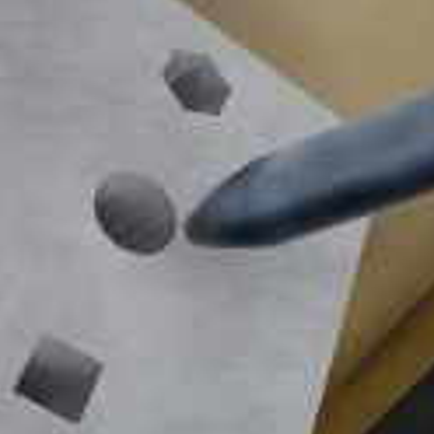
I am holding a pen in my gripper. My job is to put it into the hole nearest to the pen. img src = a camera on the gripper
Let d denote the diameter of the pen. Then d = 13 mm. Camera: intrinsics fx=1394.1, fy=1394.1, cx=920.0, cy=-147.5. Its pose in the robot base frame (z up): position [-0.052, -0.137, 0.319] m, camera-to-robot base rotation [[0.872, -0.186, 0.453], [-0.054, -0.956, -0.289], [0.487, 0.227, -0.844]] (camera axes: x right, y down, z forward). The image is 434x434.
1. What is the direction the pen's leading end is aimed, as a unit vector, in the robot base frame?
[-0.55, -0.42, -0.72]
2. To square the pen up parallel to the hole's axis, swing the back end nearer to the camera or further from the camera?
further
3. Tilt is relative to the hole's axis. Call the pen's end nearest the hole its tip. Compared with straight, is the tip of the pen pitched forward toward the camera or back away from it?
The tip is pitched back away from the camera.
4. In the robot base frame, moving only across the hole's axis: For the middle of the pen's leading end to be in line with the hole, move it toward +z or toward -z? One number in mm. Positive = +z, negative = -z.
-3.5
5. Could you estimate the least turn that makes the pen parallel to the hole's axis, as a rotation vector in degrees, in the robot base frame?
[-11, 16, -1]
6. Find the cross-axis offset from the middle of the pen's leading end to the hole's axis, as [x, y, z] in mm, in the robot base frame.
[-2.3, 6.2, -3.5]
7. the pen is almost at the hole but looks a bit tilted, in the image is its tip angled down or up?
its tip is angled up.
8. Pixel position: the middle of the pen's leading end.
[203, 225]
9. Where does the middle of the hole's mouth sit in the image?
[136, 212]
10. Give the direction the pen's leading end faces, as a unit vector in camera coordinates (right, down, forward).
[-0.81, 0.34, 0.48]
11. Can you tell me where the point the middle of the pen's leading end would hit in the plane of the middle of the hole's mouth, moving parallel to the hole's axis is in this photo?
[162, 253]
